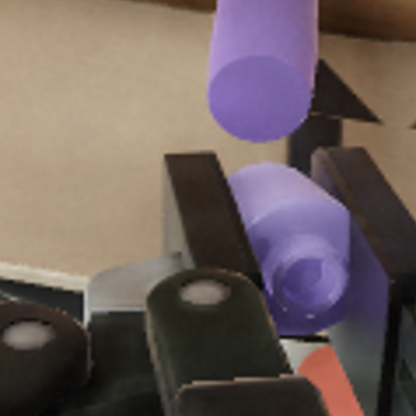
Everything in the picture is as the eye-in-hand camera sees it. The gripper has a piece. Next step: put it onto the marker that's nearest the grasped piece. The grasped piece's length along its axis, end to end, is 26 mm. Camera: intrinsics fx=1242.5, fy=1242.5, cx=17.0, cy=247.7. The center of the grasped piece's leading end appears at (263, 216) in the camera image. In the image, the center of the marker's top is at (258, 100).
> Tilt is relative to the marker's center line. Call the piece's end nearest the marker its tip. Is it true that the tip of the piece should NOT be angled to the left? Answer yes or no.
yes
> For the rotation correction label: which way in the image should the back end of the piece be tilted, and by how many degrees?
Left, 13°
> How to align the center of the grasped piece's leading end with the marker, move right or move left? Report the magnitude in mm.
2.9 mm left
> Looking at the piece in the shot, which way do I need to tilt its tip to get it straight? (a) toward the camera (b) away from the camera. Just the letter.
a
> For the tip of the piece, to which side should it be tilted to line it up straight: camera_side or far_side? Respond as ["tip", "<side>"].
["tip", "camera_side"]
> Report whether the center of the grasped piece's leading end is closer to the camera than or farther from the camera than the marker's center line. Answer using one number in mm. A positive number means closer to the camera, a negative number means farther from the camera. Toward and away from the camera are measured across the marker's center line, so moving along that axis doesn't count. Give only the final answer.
-2.5
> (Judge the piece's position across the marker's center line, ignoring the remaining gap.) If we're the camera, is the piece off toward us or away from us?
away from us
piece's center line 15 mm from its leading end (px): (286, 253)
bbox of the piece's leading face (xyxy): [205, 161, 321, 271]
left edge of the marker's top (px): (206, 94)
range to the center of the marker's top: 19.4 cm
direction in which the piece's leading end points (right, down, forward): [-0.01, -0.33, 0.94]
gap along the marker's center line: 26.3 mm
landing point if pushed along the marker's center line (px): (275, 116)
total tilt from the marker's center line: 23°
